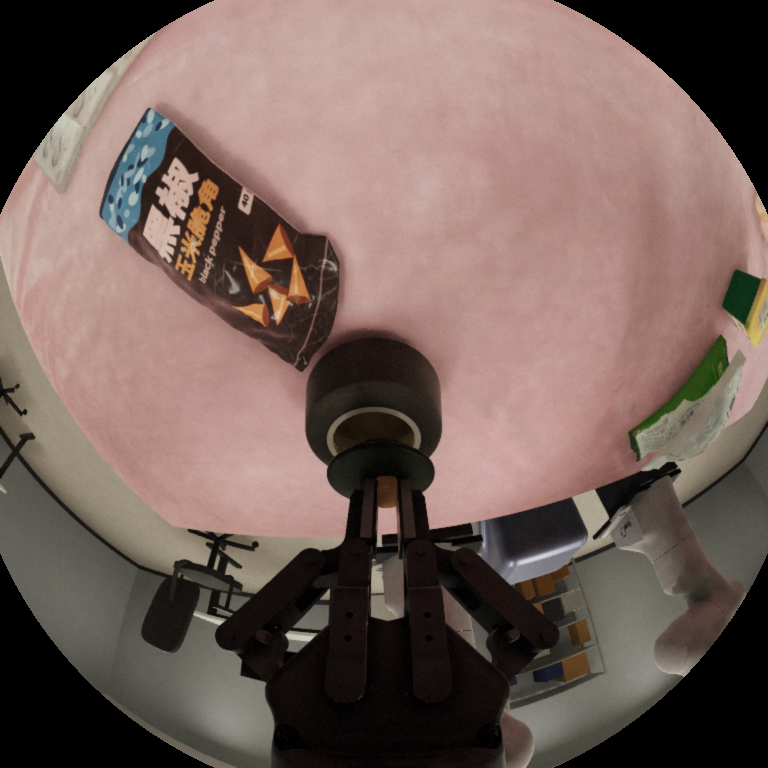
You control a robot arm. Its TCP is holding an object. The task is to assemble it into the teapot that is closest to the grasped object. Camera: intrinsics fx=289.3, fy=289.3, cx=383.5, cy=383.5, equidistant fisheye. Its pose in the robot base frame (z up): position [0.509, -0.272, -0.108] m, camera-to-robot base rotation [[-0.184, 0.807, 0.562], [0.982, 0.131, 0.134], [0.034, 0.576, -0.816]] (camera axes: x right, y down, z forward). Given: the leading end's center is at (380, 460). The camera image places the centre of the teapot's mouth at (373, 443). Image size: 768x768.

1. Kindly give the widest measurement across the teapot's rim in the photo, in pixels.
82
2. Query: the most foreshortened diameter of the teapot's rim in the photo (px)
56
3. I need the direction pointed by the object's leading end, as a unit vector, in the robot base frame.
[-0.05, 0.00, -1.00]
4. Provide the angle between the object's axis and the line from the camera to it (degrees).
53
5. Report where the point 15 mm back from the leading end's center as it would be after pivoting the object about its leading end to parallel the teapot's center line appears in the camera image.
(381, 481)
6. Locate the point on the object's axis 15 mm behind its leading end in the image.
(380, 482)
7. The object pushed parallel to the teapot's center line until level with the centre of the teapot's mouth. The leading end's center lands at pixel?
(379, 443)
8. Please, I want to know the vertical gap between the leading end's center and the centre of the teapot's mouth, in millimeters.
13.6
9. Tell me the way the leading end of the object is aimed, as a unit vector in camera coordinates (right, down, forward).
[-0.02, -0.62, 0.79]
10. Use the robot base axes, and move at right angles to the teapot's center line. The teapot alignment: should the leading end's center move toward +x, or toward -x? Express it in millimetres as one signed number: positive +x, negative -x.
-0.1
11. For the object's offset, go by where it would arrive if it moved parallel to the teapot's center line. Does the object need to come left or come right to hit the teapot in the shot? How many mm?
Left, 3.7 mm
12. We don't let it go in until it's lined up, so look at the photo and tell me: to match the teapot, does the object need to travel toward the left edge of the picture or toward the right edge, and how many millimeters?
Toward the left edge, 3.7 mm
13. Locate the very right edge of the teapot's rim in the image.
(415, 442)
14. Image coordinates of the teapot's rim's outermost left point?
(332, 443)
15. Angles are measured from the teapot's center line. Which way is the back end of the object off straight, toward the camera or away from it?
Away from the camera, by 3°.
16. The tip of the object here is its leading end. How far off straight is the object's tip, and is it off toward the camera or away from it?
3°, toward the camera
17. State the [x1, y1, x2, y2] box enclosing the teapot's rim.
[332, 412, 414, 468]
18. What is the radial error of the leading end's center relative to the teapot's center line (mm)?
3.8
